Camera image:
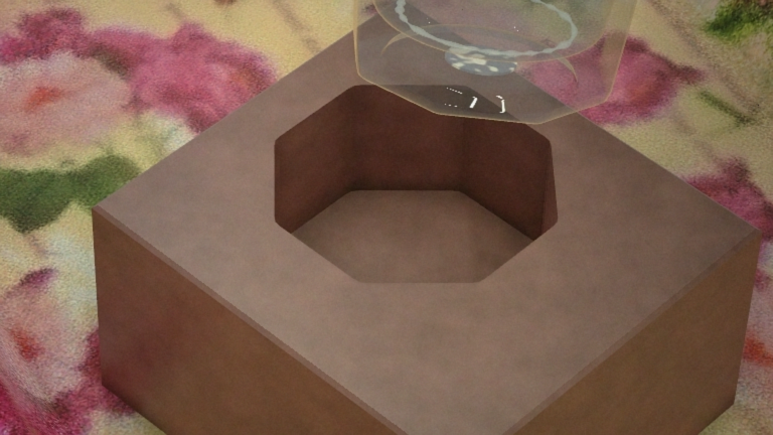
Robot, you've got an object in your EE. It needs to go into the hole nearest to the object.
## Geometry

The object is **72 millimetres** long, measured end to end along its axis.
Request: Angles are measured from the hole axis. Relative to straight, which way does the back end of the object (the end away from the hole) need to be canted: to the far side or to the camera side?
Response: Camera side
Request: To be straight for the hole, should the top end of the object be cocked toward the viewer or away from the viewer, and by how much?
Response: Toward the viewer, 21°
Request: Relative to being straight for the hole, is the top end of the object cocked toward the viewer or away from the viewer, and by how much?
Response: Away from the viewer, 21°
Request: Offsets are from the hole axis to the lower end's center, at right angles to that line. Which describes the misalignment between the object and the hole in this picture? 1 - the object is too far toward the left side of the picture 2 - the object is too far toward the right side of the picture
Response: 2
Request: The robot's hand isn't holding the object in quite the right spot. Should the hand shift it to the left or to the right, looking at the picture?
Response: It should shift it to the left.
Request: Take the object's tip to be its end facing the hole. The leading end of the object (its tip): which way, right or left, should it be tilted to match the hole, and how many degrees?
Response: Right, 5°
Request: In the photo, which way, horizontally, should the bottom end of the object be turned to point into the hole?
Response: Right
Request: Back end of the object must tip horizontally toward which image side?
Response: Left
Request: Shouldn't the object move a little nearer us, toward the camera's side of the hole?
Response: Yes
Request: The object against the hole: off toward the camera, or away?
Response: away
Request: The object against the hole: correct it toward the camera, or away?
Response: toward the camera
